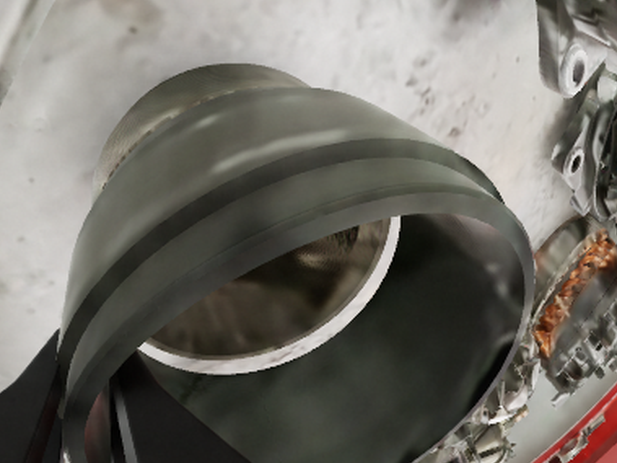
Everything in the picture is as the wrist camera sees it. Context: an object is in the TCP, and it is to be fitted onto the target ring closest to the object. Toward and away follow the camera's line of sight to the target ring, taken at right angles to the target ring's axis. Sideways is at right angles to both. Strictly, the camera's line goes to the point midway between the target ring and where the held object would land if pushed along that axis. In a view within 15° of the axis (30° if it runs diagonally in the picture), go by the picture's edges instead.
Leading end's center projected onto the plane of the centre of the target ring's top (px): (252,245)
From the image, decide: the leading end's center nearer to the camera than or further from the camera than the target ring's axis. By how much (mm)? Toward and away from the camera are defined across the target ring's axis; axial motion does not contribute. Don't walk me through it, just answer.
Nearer, 7.6 mm
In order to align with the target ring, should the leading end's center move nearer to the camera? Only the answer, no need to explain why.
No
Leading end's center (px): (261,264)
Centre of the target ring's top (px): (256,261)
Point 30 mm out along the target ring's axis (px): (281,321)
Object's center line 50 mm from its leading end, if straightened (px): (311,389)
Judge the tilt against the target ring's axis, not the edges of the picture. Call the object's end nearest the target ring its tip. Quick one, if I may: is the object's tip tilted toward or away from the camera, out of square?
Away
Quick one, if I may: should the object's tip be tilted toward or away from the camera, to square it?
Toward
